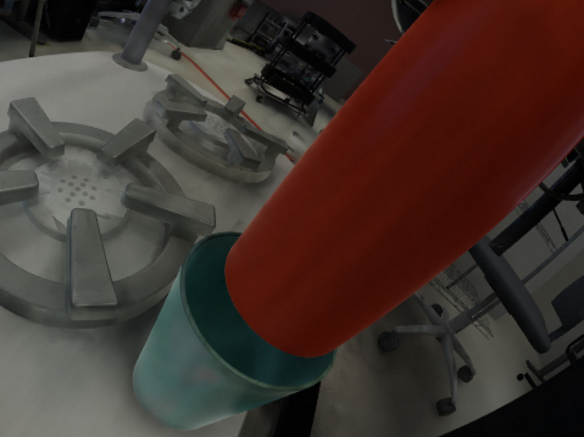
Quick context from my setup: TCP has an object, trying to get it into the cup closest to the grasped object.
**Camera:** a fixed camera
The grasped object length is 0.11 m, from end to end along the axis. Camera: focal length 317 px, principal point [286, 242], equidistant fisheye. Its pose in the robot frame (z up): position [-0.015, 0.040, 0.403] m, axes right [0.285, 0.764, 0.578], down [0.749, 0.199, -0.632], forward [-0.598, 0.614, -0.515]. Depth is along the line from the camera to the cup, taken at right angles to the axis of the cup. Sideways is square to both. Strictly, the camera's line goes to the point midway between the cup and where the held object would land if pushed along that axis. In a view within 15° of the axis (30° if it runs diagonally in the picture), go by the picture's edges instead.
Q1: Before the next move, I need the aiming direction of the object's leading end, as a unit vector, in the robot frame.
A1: [0.00, 0.01, -1.00]
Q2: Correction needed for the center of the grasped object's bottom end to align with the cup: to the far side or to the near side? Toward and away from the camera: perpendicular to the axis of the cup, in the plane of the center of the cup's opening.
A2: far side
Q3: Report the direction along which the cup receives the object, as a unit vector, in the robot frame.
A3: [0.00, 0.00, -1.00]
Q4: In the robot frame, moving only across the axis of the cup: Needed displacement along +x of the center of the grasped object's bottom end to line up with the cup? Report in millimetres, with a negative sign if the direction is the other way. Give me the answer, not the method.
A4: -2.0
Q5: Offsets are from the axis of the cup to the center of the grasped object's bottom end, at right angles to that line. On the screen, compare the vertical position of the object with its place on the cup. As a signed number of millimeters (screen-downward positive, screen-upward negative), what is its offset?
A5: +1.6 mm
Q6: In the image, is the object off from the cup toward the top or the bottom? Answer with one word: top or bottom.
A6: bottom
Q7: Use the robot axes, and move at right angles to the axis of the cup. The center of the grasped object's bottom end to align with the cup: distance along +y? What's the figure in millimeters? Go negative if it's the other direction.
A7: -0.1
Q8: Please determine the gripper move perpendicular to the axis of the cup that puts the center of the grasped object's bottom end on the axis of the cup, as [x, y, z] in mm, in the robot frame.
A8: [-2.0, -0.1, 0.0]
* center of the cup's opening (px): [268, 302]
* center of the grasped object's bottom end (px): [287, 293]
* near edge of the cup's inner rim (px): [214, 350]
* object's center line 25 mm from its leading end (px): [360, 223]
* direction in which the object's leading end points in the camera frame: [-0.57, 0.63, 0.52]
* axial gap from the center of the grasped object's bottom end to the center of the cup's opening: 7.3 mm
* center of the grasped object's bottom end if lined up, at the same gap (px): [285, 286]
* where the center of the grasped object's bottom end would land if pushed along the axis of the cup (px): [270, 308]
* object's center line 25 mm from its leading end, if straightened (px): [361, 223]
